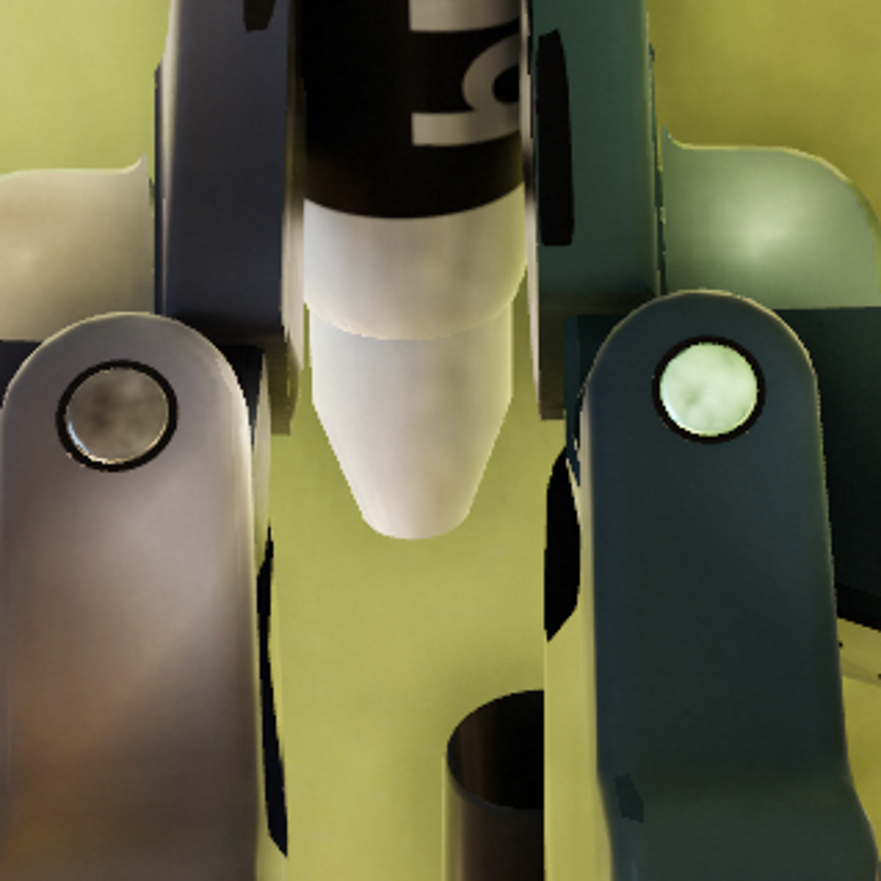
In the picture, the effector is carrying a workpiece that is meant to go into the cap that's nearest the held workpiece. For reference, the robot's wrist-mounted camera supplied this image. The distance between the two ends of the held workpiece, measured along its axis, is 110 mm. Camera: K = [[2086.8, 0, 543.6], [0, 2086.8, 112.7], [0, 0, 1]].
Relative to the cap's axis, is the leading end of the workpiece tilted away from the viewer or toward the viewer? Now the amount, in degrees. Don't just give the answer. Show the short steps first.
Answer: If it were straight, the workpiece would be seen about 59° from end-on
It's seen about 55° from end-on
Its tail end leans 59 - 55 = 4° toward the viewer, so its leading end points away from the viewer
Answer: away, 4 degrees
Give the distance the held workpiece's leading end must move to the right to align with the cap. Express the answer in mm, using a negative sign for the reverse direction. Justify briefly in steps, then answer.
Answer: Leading end at (415, 507), cap at (540, 750)
Gap along the axis ≈ 22.9 mm
Pushed straight in, it lands at (439, 759)
Its miss has a component of 100.6 px to the left
Scale that way ≈ 12.75 px/mm
Offset = 100.6 / 12.75 = 7.9 mm
Answer: 7.9
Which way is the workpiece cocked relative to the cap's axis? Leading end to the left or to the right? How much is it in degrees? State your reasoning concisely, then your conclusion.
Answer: Leading end at (415, 507)
30 mm back along its center line: (406, 142)
If it were straight, that would be at (379, 133)
The difference has a component of 27.0 px to the right
At about 14.52 px/mm, that's 27.0 / 14.52 = 1.9 mm
Its tail end leans asin(1.9 / 30) = 4° that way, so its leading end points to the left
Answer: left, 4 degrees
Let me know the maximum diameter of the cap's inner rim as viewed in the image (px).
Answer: 186 px
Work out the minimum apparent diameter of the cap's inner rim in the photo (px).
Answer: 119 px
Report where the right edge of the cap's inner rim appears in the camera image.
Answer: (632, 740)
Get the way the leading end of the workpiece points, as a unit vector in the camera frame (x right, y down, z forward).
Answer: [-0.01, 0.91, 0.41]
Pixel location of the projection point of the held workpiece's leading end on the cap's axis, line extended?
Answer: (521, 497)
